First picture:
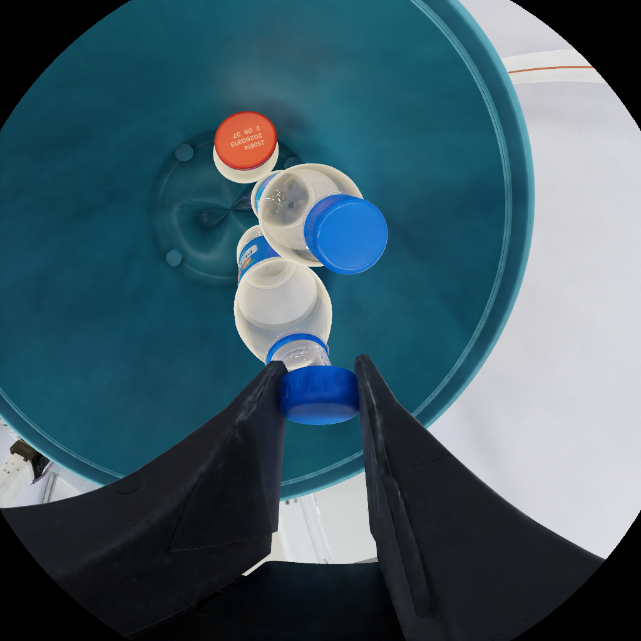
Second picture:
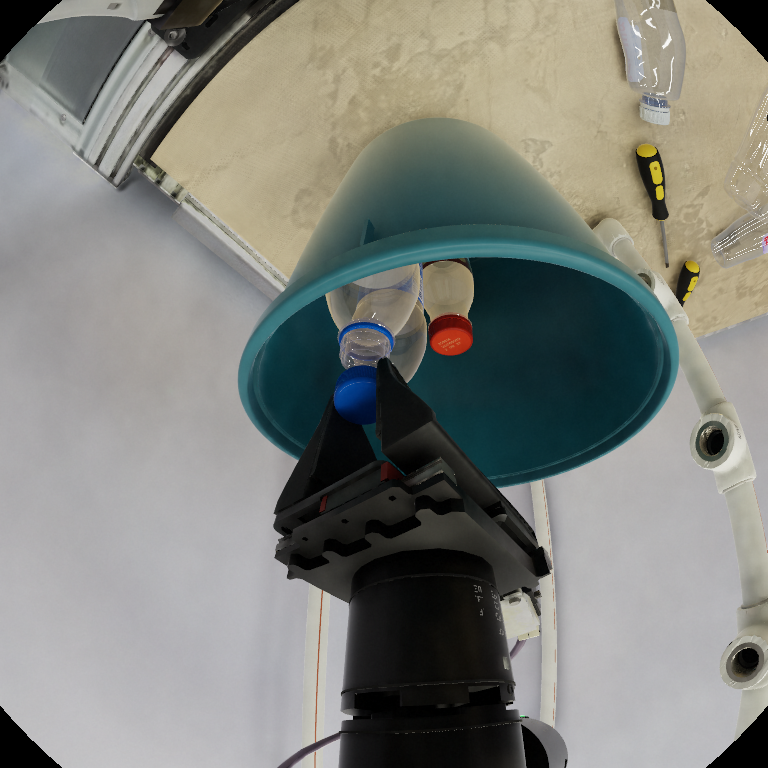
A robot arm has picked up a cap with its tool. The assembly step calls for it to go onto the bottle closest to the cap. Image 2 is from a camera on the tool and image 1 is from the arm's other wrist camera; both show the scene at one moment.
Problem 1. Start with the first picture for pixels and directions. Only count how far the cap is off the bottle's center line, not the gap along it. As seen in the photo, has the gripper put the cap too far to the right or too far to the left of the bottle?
It has put it too far to the right.
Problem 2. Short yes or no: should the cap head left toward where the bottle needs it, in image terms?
Yes
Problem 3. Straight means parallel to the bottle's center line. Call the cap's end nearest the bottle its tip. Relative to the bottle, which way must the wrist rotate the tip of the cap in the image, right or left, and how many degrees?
Left, 17 degrees
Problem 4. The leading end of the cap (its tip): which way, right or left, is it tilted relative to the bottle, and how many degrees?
Right, 17°
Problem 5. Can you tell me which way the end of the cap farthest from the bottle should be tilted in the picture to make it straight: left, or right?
Right
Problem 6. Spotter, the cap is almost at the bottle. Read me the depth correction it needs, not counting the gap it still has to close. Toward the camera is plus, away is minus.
-6.7 mm
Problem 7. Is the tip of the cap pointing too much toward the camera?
Yes
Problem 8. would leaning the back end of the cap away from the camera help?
no
